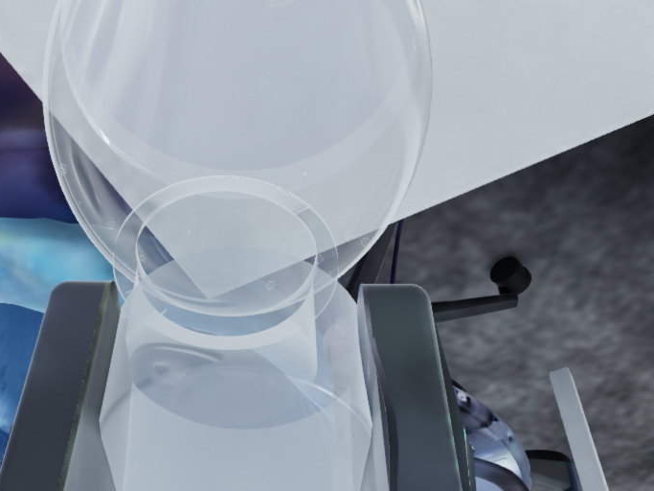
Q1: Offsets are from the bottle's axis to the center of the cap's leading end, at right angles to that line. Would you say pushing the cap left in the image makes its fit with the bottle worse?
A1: No
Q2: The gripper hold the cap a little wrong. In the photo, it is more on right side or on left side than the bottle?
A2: Right side
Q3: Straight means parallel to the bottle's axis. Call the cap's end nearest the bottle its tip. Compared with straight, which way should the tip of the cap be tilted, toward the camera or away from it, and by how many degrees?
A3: Toward the camera, 3°
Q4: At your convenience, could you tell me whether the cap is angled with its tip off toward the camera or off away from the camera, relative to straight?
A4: Away
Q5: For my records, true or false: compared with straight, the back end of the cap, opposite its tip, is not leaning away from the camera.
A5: True
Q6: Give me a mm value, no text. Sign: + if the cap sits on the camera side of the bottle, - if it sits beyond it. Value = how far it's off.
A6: 10.4
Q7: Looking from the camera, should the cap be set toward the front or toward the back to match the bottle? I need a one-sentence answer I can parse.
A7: It should be set toward the back.
